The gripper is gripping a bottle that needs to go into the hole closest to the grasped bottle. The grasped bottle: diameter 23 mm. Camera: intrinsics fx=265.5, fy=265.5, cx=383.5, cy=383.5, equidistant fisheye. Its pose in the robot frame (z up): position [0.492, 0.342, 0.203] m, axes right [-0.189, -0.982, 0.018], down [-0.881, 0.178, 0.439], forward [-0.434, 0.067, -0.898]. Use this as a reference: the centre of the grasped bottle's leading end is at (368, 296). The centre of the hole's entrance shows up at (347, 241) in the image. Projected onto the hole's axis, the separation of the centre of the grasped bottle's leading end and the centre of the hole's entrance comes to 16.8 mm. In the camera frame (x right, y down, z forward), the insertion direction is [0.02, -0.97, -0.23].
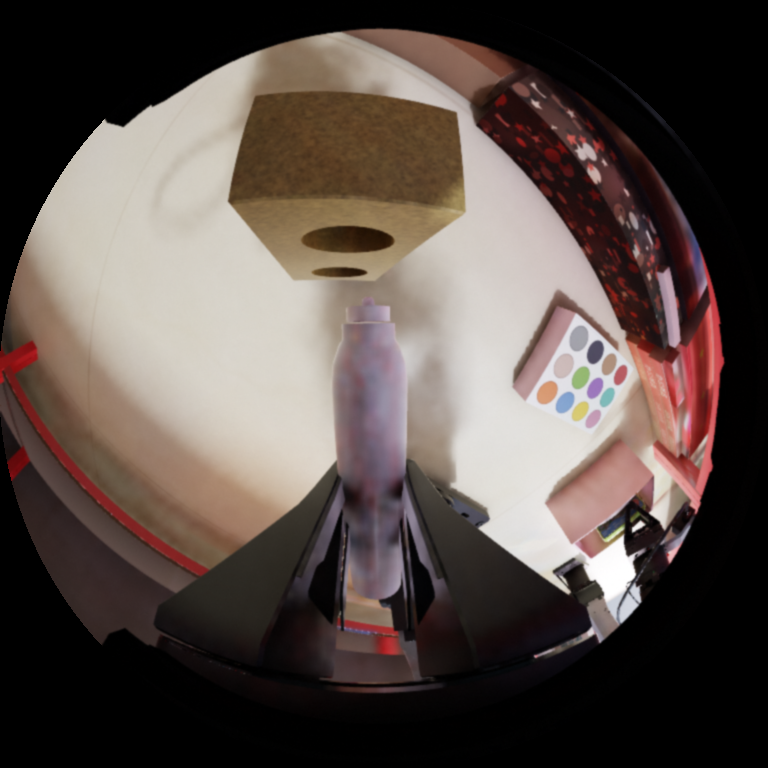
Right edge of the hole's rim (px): (394, 242)
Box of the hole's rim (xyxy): [301, 225, 394, 252]
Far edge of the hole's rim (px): (349, 252)
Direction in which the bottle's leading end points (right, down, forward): [-0.01, -0.98, -0.22]
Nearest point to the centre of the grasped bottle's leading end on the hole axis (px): (346, 296)
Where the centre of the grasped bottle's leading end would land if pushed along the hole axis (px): (369, 241)
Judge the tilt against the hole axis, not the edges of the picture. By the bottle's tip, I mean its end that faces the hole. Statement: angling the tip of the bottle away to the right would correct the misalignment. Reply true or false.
true
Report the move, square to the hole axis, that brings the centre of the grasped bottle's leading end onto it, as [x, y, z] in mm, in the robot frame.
[1.5, 6.1, 0.6]
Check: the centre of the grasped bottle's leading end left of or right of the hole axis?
Right
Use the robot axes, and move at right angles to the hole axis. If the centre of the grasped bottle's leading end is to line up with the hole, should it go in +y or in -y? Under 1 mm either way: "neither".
+y
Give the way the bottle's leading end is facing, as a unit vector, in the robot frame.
[0.96, -0.18, -0.23]
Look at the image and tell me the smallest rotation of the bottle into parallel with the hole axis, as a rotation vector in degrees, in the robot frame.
[-1, -1, -2]
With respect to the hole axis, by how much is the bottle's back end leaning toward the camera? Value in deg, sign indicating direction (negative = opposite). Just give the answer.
1.0
